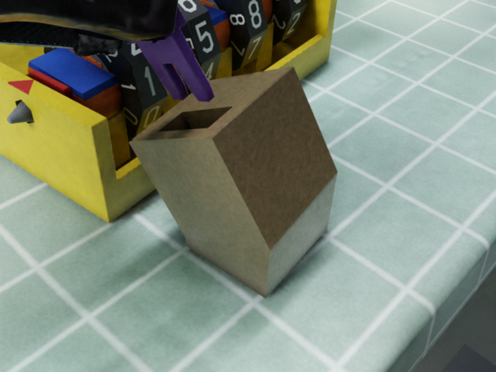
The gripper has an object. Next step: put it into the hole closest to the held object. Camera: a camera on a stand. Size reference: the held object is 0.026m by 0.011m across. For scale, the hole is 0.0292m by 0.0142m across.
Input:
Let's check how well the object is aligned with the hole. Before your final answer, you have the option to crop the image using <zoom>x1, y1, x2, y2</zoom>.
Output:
<zoom>160, 10, 310, 160</zoom>
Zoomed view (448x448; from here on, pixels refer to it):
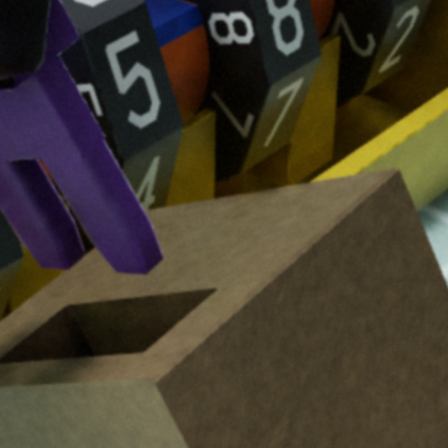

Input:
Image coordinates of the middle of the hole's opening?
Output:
(102, 327)

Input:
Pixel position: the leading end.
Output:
(103, 266)

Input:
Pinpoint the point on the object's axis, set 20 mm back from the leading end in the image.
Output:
(19, 124)

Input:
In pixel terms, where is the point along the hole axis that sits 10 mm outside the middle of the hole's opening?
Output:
(64, 254)

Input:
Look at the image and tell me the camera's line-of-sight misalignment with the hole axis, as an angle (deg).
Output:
73 deg

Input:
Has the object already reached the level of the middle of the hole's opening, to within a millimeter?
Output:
No

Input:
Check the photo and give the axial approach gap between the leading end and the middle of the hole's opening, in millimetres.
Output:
5.2 mm

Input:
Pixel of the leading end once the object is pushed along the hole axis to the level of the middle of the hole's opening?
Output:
(122, 302)

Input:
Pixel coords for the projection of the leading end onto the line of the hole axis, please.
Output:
(82, 289)

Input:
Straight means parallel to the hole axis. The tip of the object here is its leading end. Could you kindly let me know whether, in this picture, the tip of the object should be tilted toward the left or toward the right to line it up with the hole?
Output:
The tip should be tilted toward the left.

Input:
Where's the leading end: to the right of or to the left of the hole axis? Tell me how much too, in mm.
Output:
Right, 3.5 mm

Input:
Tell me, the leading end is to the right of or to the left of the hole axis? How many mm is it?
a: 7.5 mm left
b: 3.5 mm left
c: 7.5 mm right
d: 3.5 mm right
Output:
d

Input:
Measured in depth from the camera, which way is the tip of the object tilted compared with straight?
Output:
Away from the camera

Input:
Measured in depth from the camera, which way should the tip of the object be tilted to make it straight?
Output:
Toward the camera

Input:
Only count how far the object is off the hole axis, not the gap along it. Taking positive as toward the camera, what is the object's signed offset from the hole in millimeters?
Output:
-5.3 mm

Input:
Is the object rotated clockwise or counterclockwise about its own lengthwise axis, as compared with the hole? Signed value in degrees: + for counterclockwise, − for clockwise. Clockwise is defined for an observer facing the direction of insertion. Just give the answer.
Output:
-8

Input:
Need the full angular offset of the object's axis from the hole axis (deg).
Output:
6 deg
